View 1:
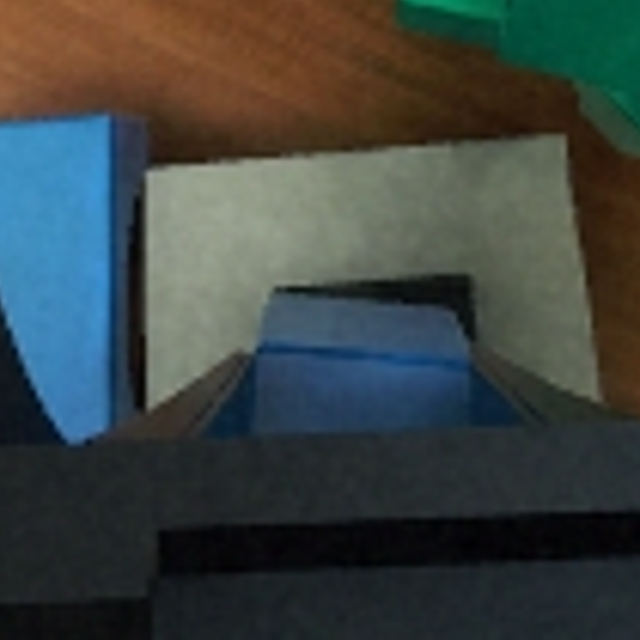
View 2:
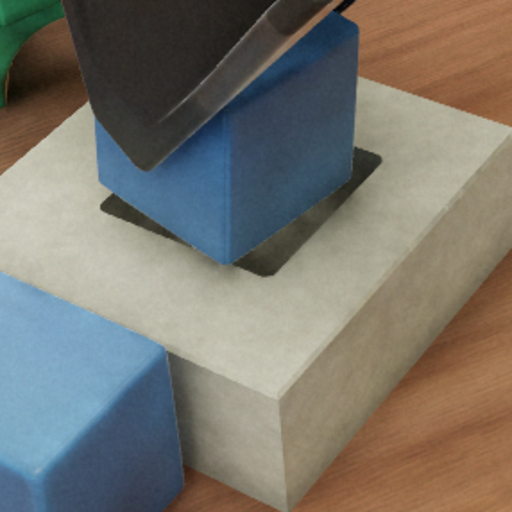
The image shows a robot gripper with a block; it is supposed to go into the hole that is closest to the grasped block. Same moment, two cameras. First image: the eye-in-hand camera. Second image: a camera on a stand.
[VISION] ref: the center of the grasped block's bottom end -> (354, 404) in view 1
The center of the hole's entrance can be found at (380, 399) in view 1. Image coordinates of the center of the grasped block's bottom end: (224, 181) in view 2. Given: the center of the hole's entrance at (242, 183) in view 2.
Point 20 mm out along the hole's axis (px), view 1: (382, 433)
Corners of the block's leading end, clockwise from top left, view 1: (267, 291), (455, 307), (445, 522), (248, 505)
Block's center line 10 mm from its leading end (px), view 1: (355, 427)
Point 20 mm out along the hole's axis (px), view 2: (232, 79)
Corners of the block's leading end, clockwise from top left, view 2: (93, 182), (223, 99), (355, 179), (226, 271)
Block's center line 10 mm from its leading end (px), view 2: (224, 130)
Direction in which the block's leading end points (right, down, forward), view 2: [0.01, 0.77, 0.64]
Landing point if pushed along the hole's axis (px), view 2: (226, 196)
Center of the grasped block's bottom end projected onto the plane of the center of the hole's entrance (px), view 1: (354, 399)

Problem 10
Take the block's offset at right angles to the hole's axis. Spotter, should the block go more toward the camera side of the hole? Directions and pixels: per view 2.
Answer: No

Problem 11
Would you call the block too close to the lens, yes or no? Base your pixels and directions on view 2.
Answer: Yes

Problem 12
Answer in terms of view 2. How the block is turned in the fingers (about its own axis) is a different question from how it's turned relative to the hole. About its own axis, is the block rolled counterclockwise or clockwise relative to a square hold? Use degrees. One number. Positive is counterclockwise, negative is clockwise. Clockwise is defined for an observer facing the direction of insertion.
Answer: -6

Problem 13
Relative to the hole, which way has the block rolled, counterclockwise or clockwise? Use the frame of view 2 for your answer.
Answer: Clockwise

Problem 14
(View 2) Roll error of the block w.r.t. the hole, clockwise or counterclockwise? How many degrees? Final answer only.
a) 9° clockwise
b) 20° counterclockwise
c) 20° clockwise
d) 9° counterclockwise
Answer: a

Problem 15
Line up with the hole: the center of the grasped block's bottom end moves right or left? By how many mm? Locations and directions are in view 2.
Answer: Right, 2.7 mm

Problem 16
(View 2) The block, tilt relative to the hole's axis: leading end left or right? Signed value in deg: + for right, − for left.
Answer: -5

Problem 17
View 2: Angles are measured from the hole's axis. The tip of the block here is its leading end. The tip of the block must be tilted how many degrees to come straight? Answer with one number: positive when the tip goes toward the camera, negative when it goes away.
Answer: +2°
